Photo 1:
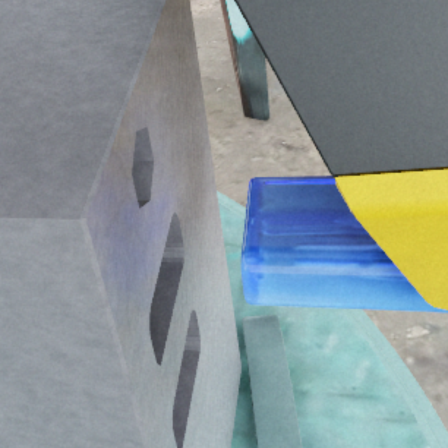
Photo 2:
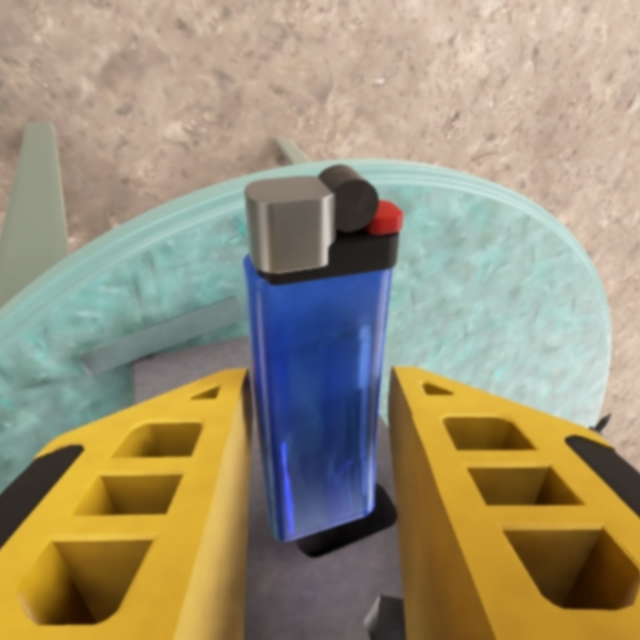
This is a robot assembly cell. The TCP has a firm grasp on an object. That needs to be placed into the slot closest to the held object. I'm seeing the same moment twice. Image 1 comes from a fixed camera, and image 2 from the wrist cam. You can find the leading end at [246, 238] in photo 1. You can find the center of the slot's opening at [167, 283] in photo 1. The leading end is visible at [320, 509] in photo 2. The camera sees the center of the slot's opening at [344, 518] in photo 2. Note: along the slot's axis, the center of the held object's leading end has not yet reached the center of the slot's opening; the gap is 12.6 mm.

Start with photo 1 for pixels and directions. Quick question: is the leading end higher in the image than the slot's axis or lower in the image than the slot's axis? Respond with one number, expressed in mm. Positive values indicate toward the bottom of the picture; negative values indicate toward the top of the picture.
-8.4
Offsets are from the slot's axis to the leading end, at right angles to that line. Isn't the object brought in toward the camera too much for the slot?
No
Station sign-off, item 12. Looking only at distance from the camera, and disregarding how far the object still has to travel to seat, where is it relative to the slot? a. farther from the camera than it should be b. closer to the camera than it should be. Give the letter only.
a
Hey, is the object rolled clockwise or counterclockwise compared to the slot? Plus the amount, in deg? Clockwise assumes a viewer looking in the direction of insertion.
5 deg clockwise
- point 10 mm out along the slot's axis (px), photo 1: [227, 287]
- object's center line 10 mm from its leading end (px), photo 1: [308, 238]
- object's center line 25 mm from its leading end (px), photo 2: [321, 433]
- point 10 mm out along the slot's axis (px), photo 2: [346, 492]
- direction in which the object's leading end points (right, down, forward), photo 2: [0.00, 0.88, 0.47]
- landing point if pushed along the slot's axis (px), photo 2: [319, 542]
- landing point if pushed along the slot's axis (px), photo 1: [173, 235]
